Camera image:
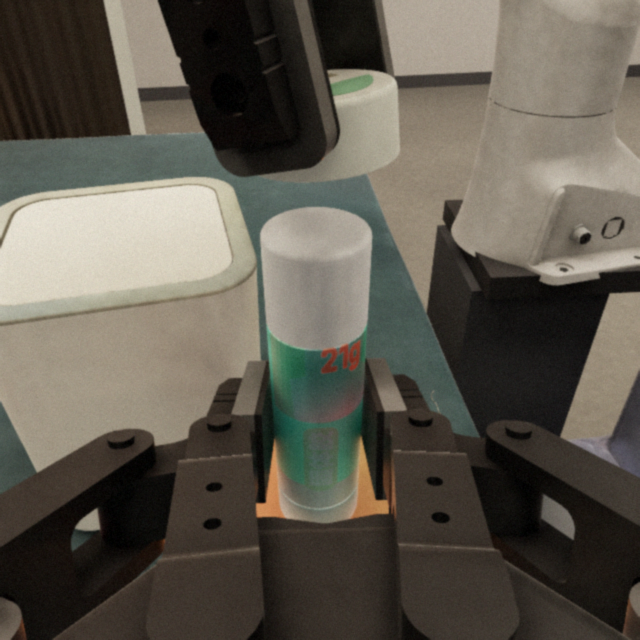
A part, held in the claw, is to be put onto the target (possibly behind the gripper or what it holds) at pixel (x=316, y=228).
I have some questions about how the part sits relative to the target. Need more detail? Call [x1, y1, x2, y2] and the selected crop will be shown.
[180, 10, 420, 250]
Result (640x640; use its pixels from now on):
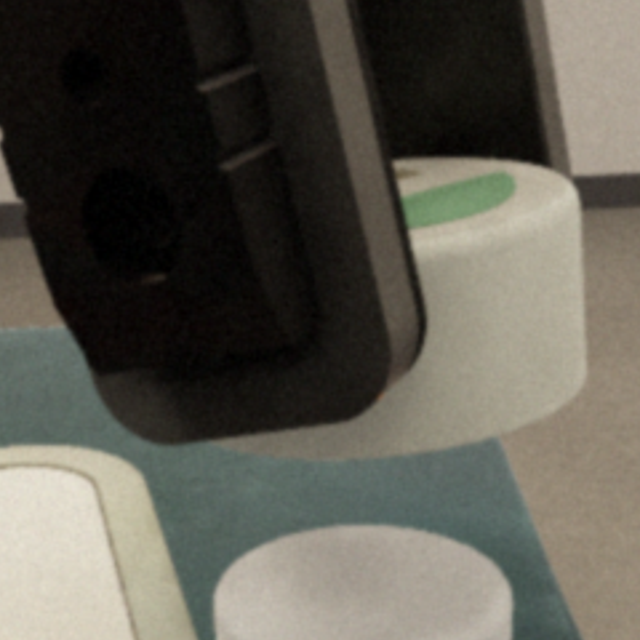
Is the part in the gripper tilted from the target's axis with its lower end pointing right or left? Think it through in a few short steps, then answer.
Lower end at (381,388)
10 mm back along its center line: (369,255)
If it were straight, that would be at (380,256)
The difference has a component of 11.0 px left
At about 13.46 px/mm, that's 11.0 / 13.46 = 0.8 mm
Its top leans asin(0.8 / 10) = 5° that way, so its lower end points right
So: Right
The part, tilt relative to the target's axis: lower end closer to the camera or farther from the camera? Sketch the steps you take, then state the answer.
Lower end at (381,388)
10 mm back along its center line: (369,255)
If it were straight, that would be at (380,256)
The difference has a component of 1.9 px farther from the camera
At about 3.88 px/mm, that's 1.9 / 3.88 = 0.5 mm
Its top leans asin(0.5 / 10) = 3° that way, so its lower end points closer to the camera
So: Closer
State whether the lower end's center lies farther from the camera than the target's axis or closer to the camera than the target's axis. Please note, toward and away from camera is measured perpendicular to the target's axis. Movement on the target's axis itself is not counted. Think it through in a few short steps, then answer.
Lower end at (381,388), target at (362,583)
Gap along the axis ≈ 14.9 mm
Pushed straight on, it lands at (382,561)
Its miss has a component of 21.8 px farther from the camera
Scale that way ≈ 5.51 px/mm
Offset = 21.8 / 5.51 = 4.0 mm
So: Farther
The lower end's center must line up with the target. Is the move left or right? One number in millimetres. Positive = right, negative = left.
-1.6
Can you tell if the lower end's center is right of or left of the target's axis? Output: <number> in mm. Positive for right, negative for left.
1.6
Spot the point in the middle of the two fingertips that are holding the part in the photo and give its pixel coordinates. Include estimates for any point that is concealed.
(350,241)
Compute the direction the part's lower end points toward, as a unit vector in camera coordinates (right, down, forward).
[0.09, 0.83, 0.55]
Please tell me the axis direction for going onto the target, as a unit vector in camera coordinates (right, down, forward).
[0.01, 0.81, 0.59]
